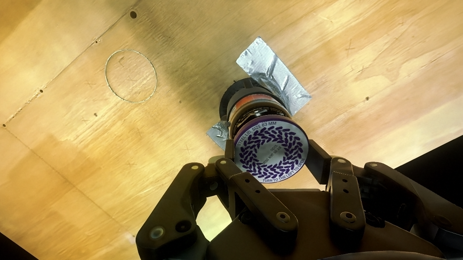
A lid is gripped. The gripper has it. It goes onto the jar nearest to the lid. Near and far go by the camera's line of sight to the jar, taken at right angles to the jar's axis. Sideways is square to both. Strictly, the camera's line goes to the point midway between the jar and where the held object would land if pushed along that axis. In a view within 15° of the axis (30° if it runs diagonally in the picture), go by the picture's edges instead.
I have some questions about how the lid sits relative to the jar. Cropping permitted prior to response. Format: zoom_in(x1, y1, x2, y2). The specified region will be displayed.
zoom_in(210, 70, 330, 190)
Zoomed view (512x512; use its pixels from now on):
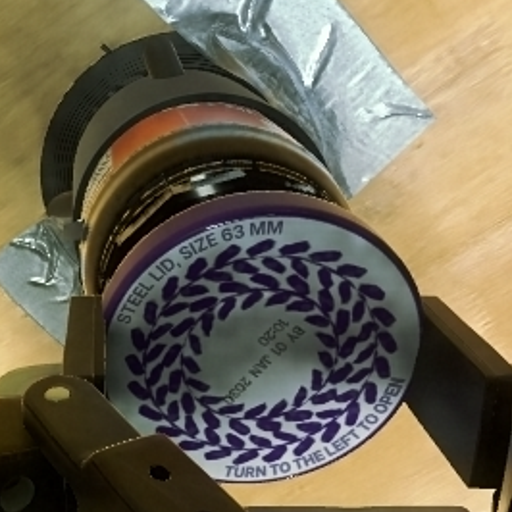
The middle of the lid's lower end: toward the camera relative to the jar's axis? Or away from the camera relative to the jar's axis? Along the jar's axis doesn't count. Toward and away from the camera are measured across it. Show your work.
Leading end at (250, 334), jar at (238, 310)
Gap along the axis ≈ 5.4 mm
Pushed straight on, it lands at (246, 323)
Its miss has a component of 14.7 px away from the camera
Scale that way ≈ 4.2 px/mm
Offset = 14.7 / 4.2 = 3.5 mm
Final answer: Away
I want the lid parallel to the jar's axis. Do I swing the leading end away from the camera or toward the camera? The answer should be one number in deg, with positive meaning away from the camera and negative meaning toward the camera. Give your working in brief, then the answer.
Leading end at (250, 334)
10 mm back along its center line: (260, 361)
If it were straight, that would be at (260, 355)
The difference has a component of 6.1 px away from the camera
At about 4.49 px/mm, that's 6.1 / 4.49 = 1.4 mm
Its rear end leans asin(1.4 / 10) = 8° that way, so its leading end points toward the camera
Final answer: 8
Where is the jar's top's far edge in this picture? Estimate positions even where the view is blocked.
(286, 420)
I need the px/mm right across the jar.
4.7
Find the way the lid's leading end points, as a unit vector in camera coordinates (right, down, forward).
[-0.01, -0.45, 0.89]
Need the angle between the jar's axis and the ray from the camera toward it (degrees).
25 degrees
